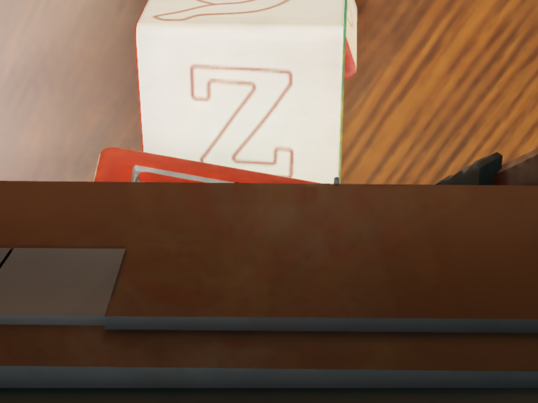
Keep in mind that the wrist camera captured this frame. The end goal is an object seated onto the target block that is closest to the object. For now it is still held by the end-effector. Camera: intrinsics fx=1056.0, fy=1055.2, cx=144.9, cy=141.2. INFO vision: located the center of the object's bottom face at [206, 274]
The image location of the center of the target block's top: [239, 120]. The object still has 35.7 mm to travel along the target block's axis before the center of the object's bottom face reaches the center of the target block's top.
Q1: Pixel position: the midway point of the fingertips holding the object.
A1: [212, 319]
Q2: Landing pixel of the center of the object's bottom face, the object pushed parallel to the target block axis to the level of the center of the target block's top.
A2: [236, 138]
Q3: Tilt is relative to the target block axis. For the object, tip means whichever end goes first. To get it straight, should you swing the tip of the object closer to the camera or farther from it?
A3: closer
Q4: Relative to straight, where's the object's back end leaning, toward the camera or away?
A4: It's leaning toward the camera.
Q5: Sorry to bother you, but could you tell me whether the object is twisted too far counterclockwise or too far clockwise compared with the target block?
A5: Clockwise
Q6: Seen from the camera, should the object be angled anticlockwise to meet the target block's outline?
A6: Yes
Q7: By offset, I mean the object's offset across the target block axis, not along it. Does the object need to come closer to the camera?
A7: Yes.
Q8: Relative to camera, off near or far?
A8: Far
